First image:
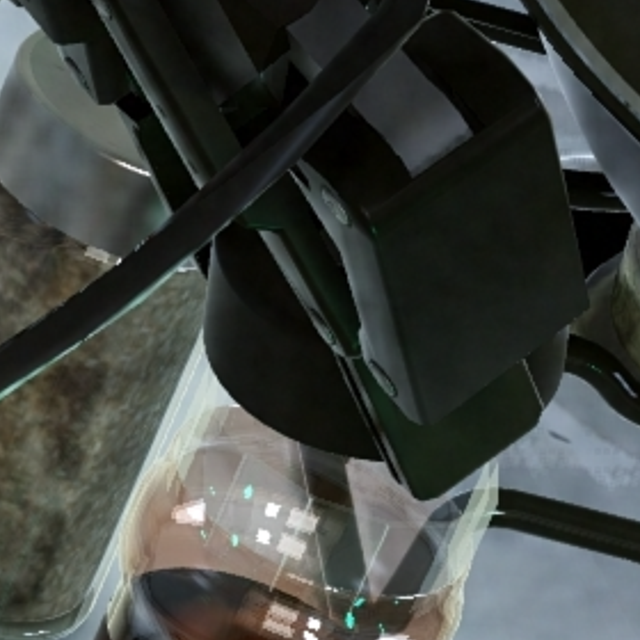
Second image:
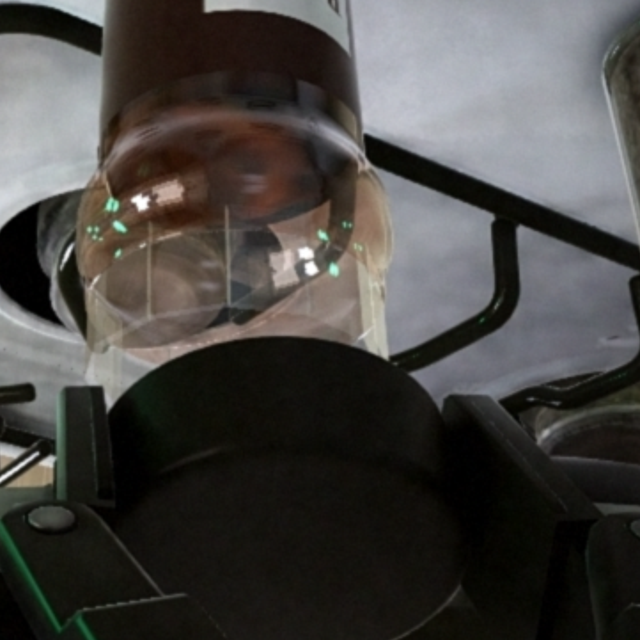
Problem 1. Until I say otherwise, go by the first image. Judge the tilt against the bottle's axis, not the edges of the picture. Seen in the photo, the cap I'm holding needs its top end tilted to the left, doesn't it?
No
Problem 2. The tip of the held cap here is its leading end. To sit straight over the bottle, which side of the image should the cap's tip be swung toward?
Left
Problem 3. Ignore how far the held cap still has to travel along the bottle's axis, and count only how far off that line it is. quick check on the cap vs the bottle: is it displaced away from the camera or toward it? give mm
away from the camera, 6.2 mm
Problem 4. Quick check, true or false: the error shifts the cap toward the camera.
False
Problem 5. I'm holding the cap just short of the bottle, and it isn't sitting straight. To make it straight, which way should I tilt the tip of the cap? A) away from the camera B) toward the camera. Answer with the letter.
B
